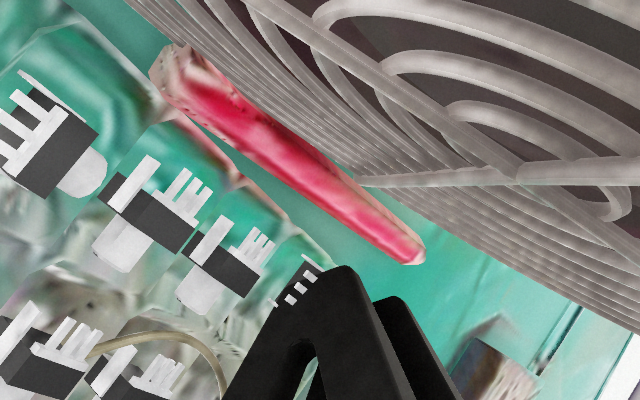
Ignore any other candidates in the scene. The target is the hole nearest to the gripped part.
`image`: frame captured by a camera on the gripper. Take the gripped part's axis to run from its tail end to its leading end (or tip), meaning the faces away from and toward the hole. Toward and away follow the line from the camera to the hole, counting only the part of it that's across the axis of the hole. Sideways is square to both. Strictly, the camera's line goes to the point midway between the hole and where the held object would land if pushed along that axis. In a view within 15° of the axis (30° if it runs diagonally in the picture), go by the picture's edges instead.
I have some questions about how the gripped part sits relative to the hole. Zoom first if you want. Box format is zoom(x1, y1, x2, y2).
zoom(160, 140, 420, 400)
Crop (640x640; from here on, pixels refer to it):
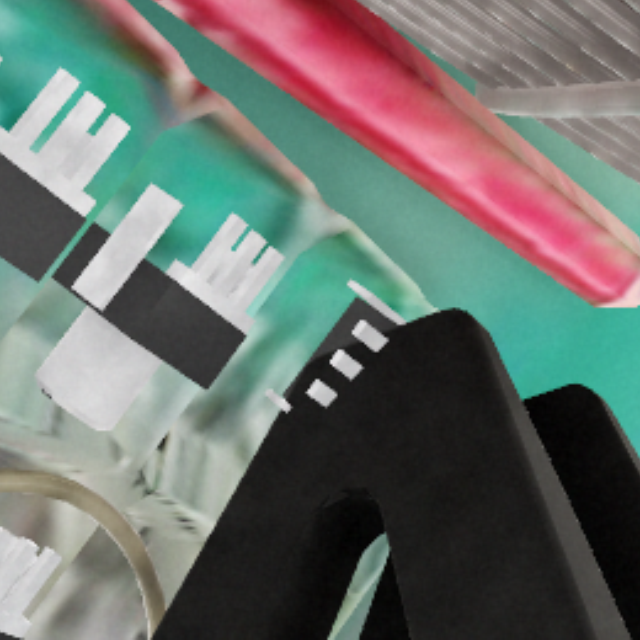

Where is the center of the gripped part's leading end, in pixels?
(337, 359)

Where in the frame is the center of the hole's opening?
(294, 383)

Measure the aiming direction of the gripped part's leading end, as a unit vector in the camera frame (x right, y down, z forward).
[-0.56, -0.29, 0.78]

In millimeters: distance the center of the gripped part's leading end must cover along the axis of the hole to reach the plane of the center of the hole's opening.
2.2 mm

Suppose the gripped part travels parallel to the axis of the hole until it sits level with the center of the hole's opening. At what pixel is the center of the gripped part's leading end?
(318, 346)

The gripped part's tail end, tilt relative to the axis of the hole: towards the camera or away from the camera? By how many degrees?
towards, 14.7°

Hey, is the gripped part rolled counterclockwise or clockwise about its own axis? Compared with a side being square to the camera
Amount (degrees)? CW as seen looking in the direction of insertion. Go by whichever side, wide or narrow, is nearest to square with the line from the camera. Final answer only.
clockwise, 0.4°

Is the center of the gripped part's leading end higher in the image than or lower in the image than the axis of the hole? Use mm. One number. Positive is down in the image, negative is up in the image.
-3.5
